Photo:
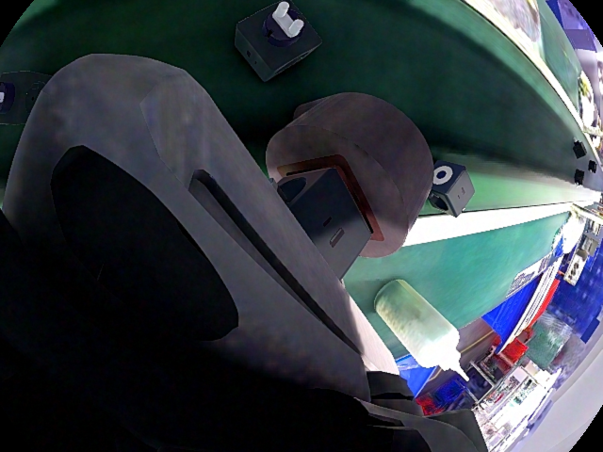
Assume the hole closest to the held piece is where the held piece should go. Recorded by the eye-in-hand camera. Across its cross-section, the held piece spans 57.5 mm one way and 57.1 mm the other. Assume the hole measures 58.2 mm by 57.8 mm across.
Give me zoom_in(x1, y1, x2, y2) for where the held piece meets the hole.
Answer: zoom_in(270, 100, 430, 260)
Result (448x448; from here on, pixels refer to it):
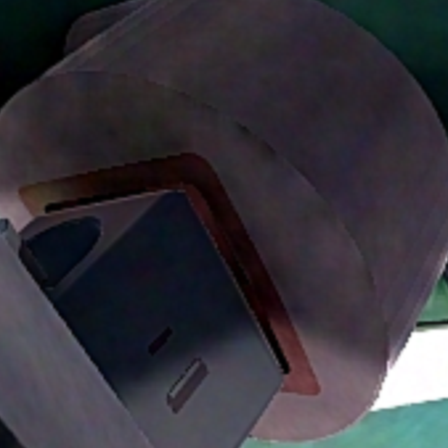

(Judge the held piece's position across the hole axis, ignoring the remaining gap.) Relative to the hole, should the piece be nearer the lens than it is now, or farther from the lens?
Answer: Farther

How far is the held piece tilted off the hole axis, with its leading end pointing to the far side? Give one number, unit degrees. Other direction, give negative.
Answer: 1

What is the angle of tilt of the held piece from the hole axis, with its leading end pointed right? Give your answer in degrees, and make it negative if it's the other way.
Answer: 1
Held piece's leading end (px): [161, 288]
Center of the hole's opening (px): [162, 285]
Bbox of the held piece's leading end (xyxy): [43, 184, 289, 374]
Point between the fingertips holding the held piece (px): [82, 384]
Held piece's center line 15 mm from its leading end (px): [126, 327]
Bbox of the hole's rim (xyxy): [39, 181, 295, 376]
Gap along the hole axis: 2.4 mm
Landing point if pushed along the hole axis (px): [166, 282]
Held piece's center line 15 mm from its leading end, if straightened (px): [126, 328]
